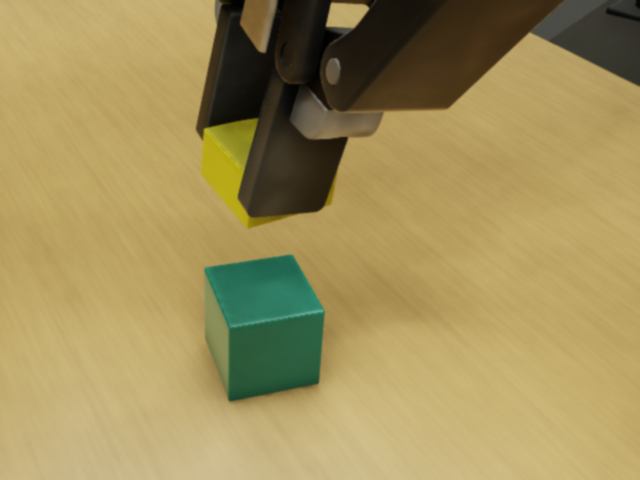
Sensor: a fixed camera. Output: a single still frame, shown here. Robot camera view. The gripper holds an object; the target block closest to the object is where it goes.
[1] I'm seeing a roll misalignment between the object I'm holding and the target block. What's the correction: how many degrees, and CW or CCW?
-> 14.2° CW

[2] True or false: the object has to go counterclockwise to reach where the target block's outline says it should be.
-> False.

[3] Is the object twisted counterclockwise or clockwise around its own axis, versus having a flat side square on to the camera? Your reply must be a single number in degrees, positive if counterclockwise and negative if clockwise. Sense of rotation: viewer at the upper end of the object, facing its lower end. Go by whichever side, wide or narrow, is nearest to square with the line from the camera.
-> 34.9

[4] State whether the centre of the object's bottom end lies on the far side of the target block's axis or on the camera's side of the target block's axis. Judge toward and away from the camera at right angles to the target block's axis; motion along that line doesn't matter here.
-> Far side

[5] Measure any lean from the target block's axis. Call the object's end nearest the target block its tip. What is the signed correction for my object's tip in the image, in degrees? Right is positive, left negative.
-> 4.5°

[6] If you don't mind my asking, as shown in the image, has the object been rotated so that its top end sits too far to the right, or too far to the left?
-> Its top end sits 4.5° too far to the right.

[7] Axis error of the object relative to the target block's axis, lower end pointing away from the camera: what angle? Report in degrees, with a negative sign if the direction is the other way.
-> 6.1

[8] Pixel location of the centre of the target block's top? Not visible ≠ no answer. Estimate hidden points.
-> (262, 288)

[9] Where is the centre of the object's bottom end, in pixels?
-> (265, 190)

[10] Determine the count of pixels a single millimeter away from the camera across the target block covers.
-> 2.1

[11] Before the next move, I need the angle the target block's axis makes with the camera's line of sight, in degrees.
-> 53.5

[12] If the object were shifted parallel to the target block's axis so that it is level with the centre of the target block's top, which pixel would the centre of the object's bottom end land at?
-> (262, 283)
